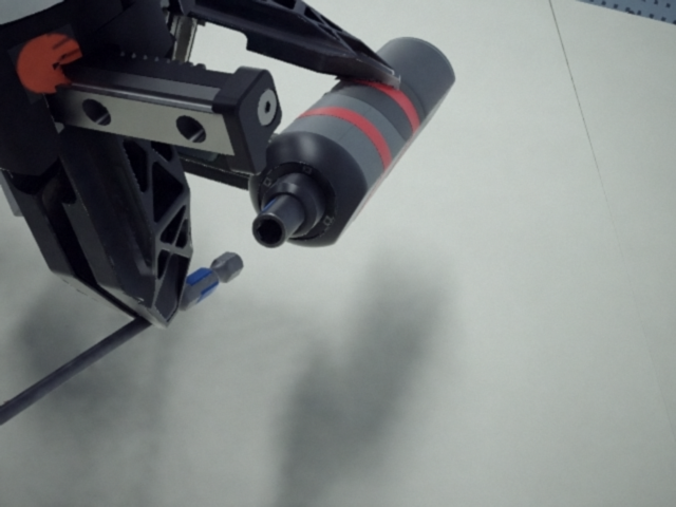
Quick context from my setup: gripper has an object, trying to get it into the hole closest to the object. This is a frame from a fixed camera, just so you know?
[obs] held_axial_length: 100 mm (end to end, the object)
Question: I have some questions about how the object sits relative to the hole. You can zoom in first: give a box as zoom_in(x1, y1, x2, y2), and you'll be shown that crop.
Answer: zoom_in(180, 170, 320, 310)
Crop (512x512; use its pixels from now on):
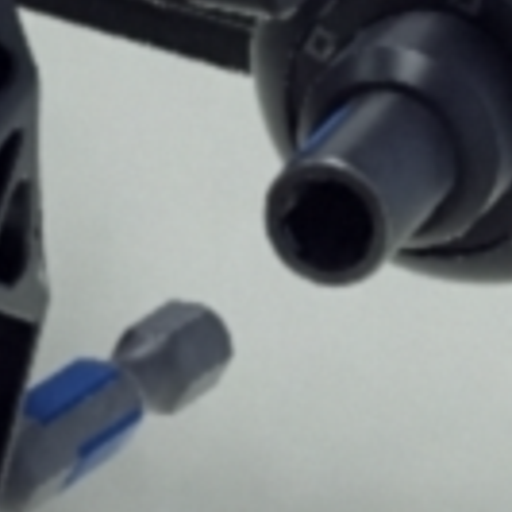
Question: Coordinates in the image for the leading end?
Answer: [201, 337]
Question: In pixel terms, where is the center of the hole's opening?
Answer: [326, 225]
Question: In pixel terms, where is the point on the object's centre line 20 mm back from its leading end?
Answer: [42, 442]
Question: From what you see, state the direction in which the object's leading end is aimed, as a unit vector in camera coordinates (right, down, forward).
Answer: [0.48, -0.36, 0.80]
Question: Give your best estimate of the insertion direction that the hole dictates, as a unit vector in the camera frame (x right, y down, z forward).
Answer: [0.28, -0.37, 0.89]
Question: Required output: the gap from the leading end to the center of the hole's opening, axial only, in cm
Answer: 0.75 cm
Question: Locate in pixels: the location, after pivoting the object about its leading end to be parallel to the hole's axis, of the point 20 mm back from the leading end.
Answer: [99, 445]
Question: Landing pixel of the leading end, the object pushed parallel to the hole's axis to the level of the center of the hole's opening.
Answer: [237, 299]
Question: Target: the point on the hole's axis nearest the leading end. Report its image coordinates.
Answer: [292, 261]
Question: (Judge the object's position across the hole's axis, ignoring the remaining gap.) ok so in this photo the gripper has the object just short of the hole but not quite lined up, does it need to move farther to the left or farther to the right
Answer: farther to the right
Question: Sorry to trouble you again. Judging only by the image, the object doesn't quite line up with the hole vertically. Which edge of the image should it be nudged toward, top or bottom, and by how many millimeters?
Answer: Top, 6.7 mm
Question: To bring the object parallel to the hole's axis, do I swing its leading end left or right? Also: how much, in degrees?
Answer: left, 12.9°
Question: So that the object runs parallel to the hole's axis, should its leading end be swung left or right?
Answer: left
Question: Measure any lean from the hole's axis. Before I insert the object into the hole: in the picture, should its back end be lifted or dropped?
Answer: Lifted
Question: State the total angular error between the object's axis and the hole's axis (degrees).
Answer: 13.0°
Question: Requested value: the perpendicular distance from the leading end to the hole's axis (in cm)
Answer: 0.99 cm
